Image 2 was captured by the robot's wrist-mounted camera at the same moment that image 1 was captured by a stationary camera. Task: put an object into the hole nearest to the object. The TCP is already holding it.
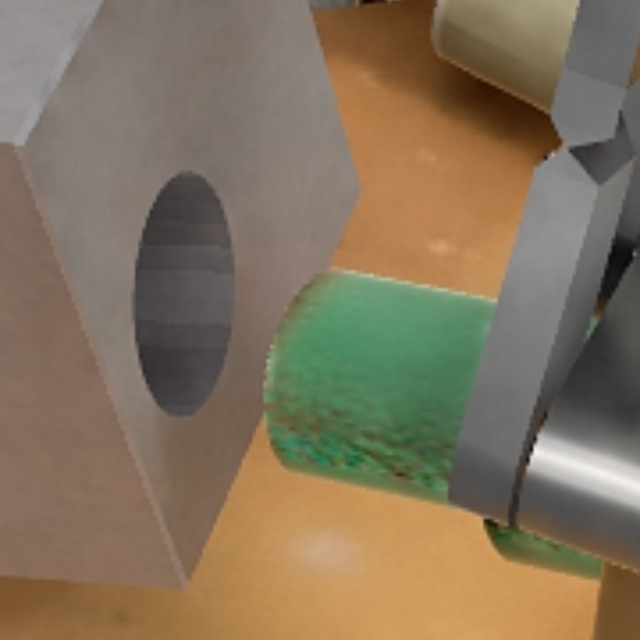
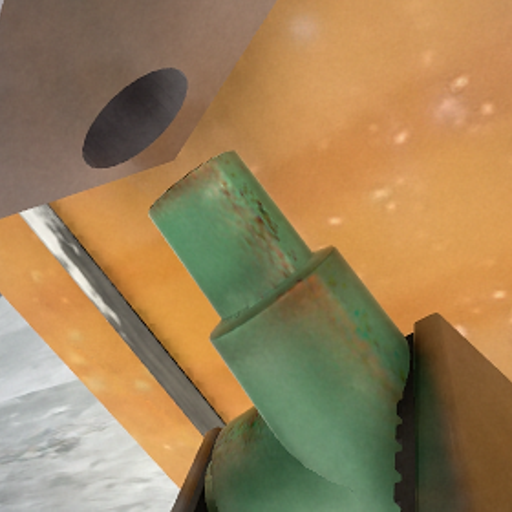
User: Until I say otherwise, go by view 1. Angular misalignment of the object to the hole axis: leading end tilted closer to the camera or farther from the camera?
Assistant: farther

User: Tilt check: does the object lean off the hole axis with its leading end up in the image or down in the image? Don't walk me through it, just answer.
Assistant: up

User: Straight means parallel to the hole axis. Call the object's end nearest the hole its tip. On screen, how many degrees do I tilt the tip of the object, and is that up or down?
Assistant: 7°, down

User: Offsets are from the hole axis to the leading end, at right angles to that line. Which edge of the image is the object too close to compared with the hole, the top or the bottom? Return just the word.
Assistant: bottom

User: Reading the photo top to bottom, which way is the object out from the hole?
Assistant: Toward the bottom
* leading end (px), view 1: [313, 370]
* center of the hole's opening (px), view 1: [185, 295]
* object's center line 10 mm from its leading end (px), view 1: [407, 389]
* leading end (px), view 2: [191, 181]
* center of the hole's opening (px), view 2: [137, 121]
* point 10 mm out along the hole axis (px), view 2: [173, 159]
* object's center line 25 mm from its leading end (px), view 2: [274, 294]
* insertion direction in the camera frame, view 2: [-0.66, -0.70, 0.27]
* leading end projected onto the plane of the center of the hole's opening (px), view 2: [146, 133]
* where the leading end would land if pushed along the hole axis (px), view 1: [184, 363]

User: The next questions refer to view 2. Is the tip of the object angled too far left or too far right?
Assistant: Too far right

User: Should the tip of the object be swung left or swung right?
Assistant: It should be swung left.
